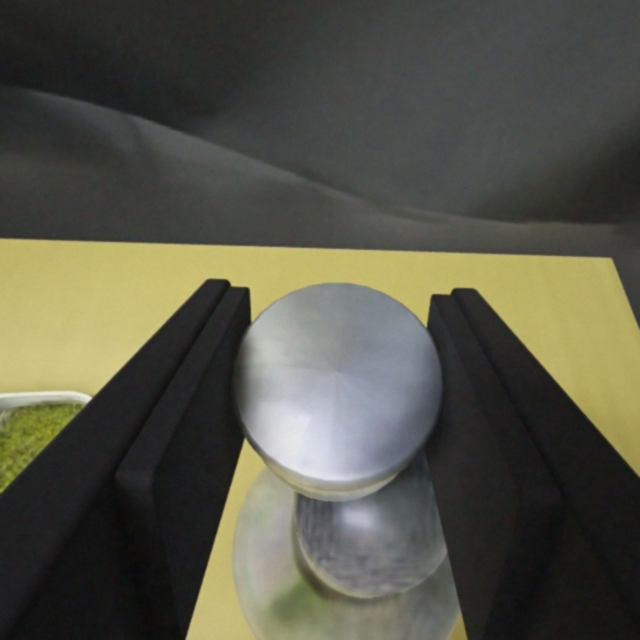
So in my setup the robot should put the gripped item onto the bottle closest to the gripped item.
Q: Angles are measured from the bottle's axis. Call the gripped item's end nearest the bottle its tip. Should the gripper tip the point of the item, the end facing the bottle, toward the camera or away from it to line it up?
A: Toward the camera
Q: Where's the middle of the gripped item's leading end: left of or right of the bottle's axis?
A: left
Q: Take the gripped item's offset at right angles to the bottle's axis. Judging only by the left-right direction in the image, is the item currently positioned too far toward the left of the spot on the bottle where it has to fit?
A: Yes
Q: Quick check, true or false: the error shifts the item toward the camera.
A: False
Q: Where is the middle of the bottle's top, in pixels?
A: x=374, y=500
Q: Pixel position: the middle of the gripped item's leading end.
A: x=334, y=413
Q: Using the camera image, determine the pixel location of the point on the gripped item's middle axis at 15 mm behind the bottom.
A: x=336, y=388
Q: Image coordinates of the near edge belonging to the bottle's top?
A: x=352, y=591
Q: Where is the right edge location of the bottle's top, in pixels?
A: x=455, y=527
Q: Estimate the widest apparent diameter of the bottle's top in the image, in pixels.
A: 175
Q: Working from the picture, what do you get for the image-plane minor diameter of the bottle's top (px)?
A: 159
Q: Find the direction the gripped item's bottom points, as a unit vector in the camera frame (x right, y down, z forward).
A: [0.01, 0.43, 0.90]
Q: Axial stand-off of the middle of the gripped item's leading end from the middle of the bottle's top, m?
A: Can't tell exactly from nearly end-on: roughly 0.000 to 0.011 m. A side view would help.
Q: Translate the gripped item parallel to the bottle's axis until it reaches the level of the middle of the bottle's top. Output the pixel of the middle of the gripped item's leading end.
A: x=333, y=421
